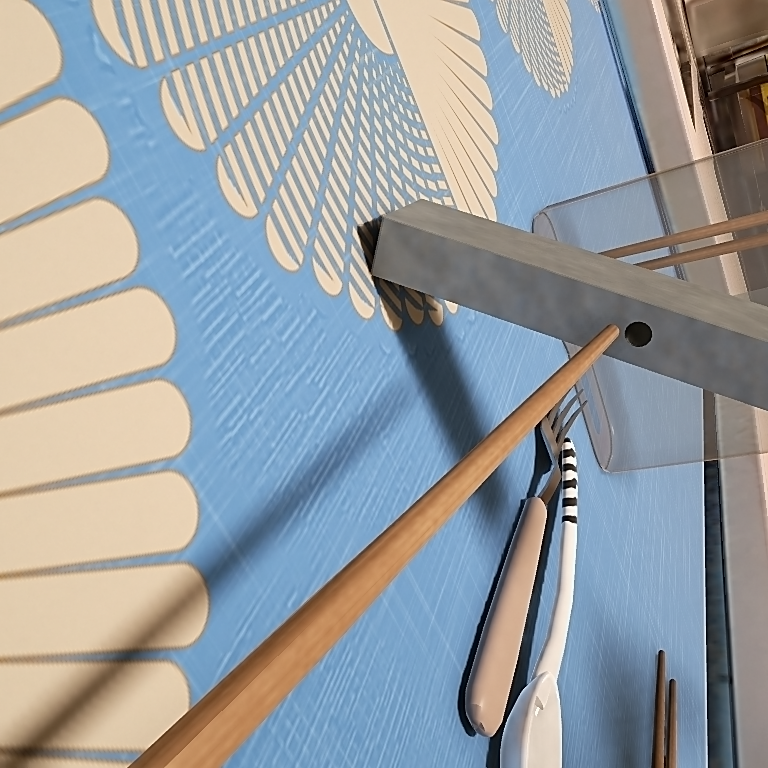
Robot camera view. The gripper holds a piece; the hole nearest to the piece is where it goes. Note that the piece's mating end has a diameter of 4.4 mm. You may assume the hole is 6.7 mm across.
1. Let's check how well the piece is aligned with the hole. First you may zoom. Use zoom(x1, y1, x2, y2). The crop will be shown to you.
zoom(560, 250, 700, 390)
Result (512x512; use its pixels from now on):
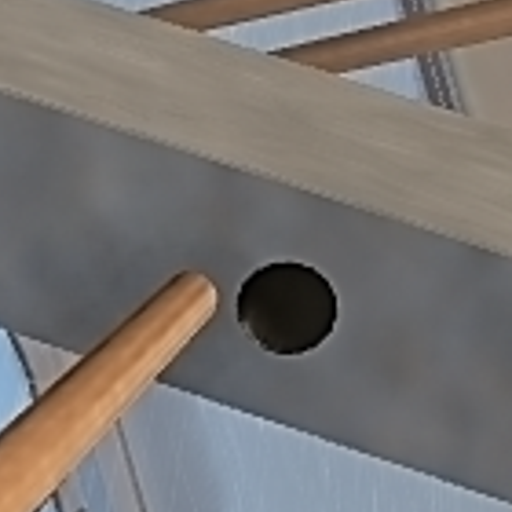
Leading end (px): (195, 292)
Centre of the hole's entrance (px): (286, 308)
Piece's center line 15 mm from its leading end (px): (119, 367)
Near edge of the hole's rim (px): (304, 264)
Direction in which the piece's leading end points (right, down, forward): [0.54, -0.38, 0.76]
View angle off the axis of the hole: 18°
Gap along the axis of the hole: 4.2 mm
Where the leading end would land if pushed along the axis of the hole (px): (203, 274)

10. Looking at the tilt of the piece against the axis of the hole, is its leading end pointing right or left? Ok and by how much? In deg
9° right

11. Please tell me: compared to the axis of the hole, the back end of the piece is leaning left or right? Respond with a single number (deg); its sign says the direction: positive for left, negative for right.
9

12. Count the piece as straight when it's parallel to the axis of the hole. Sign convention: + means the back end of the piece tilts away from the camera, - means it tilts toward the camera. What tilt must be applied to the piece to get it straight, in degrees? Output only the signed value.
-6

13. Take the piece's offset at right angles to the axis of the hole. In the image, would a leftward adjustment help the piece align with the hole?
No

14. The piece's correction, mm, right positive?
6.1 mm
